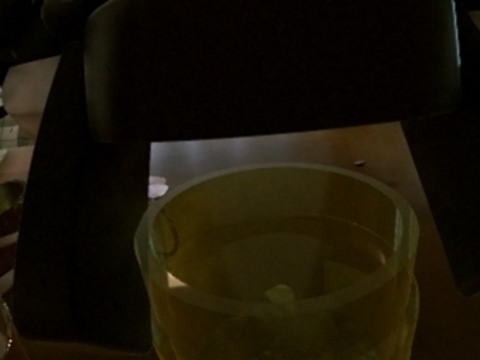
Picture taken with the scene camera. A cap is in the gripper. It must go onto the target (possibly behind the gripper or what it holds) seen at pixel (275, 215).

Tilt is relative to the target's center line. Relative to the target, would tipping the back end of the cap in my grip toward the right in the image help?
Yes
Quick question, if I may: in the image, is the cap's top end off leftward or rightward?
It is off 3° leftward.
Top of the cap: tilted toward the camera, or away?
Away
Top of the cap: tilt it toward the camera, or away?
Toward
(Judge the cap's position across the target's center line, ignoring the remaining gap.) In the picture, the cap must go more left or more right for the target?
More left
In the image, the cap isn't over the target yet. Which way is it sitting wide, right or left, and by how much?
Right, 0.7 mm
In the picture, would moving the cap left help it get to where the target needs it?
Yes
